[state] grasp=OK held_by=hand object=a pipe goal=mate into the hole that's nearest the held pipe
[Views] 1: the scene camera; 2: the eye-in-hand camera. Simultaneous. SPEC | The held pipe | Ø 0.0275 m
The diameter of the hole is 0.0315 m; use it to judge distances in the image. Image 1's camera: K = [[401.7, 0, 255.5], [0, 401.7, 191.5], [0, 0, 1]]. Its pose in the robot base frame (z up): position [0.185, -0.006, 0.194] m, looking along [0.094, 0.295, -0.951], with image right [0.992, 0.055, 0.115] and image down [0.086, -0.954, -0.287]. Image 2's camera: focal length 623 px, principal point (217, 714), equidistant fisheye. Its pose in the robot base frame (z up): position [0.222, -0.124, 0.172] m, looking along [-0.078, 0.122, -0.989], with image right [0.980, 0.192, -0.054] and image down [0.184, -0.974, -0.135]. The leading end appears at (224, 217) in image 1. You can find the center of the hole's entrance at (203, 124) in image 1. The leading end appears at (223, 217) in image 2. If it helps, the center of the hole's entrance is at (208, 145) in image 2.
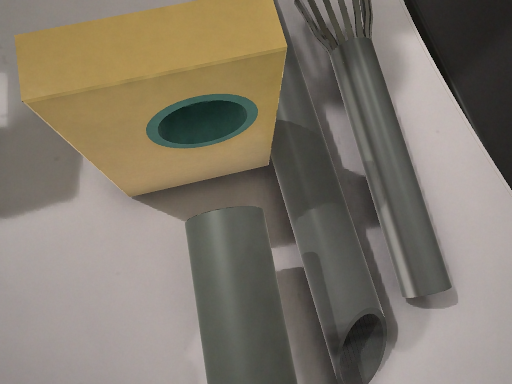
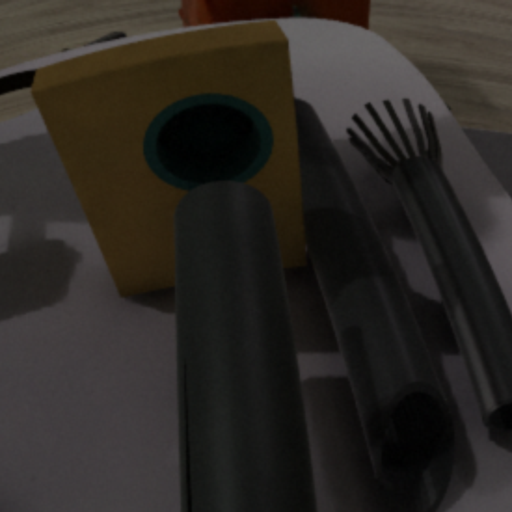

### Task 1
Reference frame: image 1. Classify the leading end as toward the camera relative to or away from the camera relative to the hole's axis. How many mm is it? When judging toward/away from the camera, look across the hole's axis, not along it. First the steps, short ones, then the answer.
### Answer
Image 1: leading end at (224, 217), hole at (203, 124)
Image 2: leading end at (223, 217), hole at (208, 145)
Let g be the gap along the axis, d the offset away from image 1's camera, and s the offset to the right in image 1
s ≈ -0.2 mm
In image 1 it looks 32.4 mm out along the axis: 0.9 g + 0.43 d = 32.4
In image 2 it looks 22.6 mm out along the axis: 0.5 g + 0.87 d + 0.02 s = 22.6
Solving: g = 32.5 mm, d = 7.3 mm
Answer: 7.3 mm away

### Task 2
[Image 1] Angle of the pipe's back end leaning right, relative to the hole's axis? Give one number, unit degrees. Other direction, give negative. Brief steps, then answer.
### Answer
Leading end at (224, 217)
50 mm back along its center line: (250, 370)
If it were straight, that would be at (259, 368)
The difference has a component of 9.7 px left
At about 3.2 px/mm, that's 9.7 / 3.2 = 3.0 mm
Its back end leans asin(3.0 / 50) = 3° that way, so its leading end points right
Answer: -3
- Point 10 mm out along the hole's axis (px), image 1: (209, 150)
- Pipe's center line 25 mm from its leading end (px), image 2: (228, 271)
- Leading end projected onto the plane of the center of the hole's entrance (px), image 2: (211, 163)
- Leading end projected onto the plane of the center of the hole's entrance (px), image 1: (204, 133)

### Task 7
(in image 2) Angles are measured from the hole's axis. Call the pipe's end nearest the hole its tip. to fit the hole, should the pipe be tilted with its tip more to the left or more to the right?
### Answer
left

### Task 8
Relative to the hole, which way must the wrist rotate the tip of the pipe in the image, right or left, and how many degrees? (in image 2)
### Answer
Left, 3 degrees
